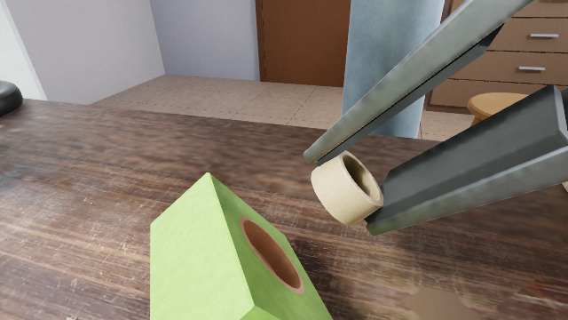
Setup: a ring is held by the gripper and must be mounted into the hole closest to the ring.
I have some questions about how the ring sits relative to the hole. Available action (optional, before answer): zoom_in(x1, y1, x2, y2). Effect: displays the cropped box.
zoom_in(190, 120, 390, 320)
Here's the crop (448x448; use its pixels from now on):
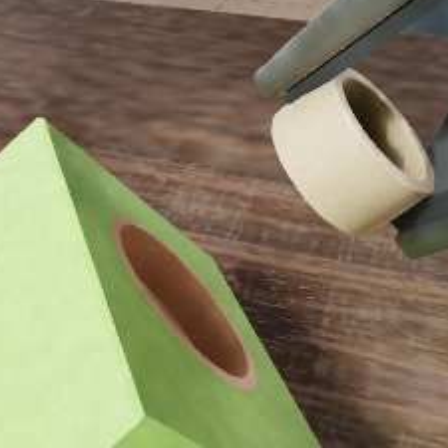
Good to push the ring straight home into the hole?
No. Swing the ring's back end 5.4° up in the image and 23.4° farther from the camera, pivoting on its leading end. Then guide it straight in.
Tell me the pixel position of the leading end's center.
x=322, y=172
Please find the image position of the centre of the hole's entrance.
x=184, y=296
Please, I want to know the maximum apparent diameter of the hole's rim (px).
195
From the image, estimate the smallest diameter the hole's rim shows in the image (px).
48
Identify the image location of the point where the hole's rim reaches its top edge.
x=125, y=224
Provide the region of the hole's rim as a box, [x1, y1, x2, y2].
[119, 223, 248, 377]
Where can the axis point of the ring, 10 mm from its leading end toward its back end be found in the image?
x=379, y=130
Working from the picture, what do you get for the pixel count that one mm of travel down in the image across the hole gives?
7.5
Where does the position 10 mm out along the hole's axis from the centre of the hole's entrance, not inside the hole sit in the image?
x=239, y=248
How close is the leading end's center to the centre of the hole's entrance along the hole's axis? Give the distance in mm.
25.4 mm
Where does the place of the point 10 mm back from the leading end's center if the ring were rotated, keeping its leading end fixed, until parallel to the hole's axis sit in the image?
x=376, y=123
